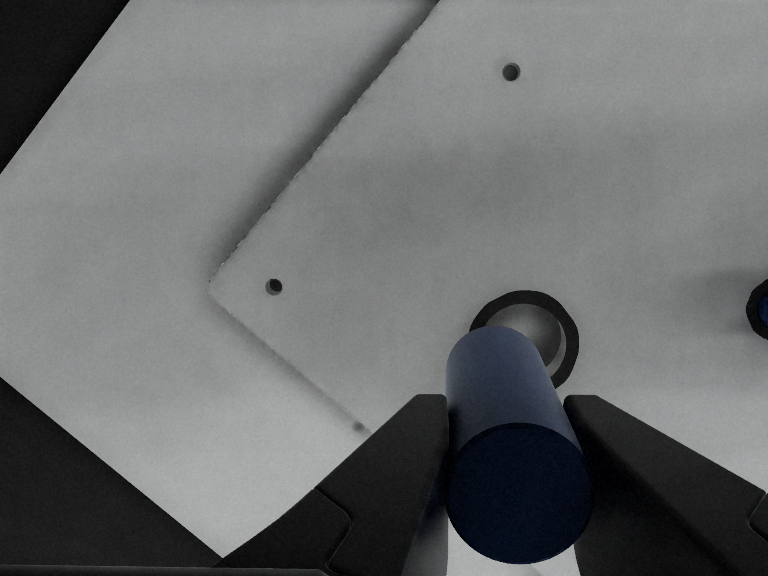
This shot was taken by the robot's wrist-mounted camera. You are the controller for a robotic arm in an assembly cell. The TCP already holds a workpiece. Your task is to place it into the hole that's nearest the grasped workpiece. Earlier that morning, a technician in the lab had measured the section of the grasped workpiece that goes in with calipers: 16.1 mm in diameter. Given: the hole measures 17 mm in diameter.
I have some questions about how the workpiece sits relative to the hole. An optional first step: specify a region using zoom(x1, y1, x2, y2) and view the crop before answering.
zoom(340, 220, 660, 540)
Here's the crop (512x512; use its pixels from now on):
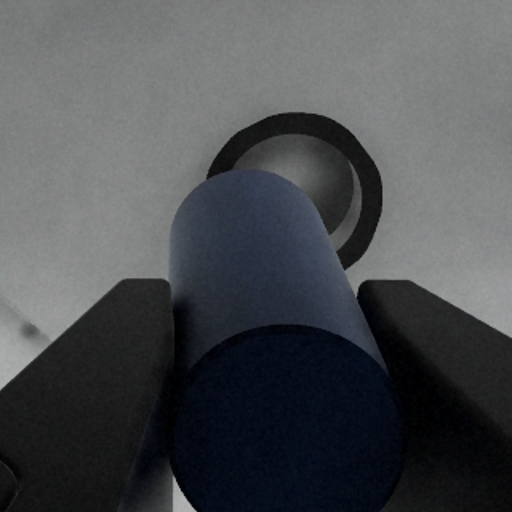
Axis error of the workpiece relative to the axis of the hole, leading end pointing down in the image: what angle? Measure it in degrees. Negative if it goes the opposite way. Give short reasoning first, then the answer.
Leading end at (246, 244)
30 mm back along its center line: (266, 339)
If it were straight, that would be at (271, 345)
The difference has a component of 5.3 px up in the image
At about 11.8 px/mm, that's 5.3 / 11.8 = 0.4 mm
Its tail end leans asin(0.4 / 30) = 1° that way, so its leading end points down in the image
Answer: 1
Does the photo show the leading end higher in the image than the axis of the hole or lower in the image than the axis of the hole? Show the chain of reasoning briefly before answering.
Leading end at (246, 244), hole at (292, 202)
Gap along the axis ≈ 27.2 mm
Pushed straight in, it lands at (232, 183)
Its miss has a component of 17.6 px up in the image
Scale that way ≈ 7.92 px/mm
Offset = 17.6 / 7.92 = 2.2 mm
Answer: Higher
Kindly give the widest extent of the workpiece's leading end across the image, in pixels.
156 px
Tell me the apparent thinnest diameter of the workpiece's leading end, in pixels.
150 px
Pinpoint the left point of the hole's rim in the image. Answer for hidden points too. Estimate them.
(222, 201)
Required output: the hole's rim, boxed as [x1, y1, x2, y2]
[222, 133, 363, 269]
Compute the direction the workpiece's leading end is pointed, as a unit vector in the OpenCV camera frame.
[0.08, -0.16, 0.98]
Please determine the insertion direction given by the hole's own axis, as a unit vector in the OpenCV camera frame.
[0.06, -0.17, 0.98]
